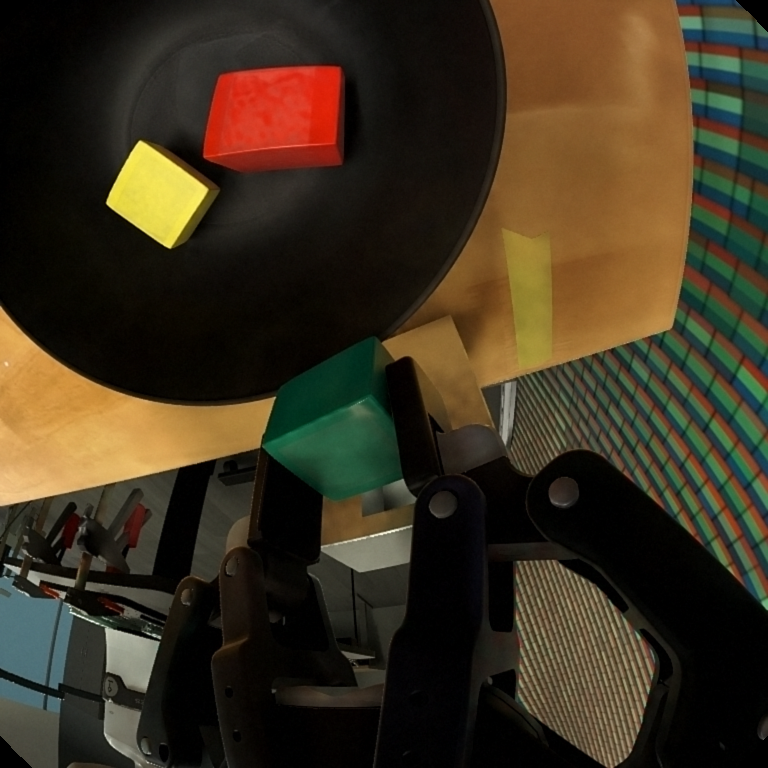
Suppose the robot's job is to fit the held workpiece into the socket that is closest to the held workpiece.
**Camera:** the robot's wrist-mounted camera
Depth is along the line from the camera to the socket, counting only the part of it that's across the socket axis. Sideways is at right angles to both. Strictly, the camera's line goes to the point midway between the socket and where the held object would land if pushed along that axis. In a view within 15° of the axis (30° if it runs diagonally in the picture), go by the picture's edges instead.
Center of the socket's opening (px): (407, 473)
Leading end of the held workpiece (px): (383, 457)
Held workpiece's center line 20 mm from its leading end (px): (347, 419)
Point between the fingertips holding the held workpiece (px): (350, 414)
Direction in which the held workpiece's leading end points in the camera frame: [0.50, 0.66, 0.56]
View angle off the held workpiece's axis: 47°
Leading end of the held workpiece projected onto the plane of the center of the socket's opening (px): (403, 482)
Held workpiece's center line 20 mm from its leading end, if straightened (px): (353, 420)
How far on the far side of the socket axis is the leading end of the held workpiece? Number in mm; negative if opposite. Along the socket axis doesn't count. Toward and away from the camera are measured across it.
-2.4
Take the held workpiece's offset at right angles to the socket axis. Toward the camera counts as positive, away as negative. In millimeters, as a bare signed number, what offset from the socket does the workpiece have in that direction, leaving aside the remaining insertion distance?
2.4
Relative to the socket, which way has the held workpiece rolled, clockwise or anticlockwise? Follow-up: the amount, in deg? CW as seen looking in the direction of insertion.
0°
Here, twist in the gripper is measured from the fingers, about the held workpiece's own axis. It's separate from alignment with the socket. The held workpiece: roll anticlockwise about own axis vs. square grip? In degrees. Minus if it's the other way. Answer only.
-1
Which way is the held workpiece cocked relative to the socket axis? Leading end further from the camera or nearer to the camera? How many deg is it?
Nearer, 6°
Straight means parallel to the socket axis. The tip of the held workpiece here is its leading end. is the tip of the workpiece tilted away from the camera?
no
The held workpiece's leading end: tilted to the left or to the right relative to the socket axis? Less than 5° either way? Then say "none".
none
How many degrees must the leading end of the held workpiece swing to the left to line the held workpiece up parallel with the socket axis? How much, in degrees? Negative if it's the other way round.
3
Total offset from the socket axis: 3.9 mm
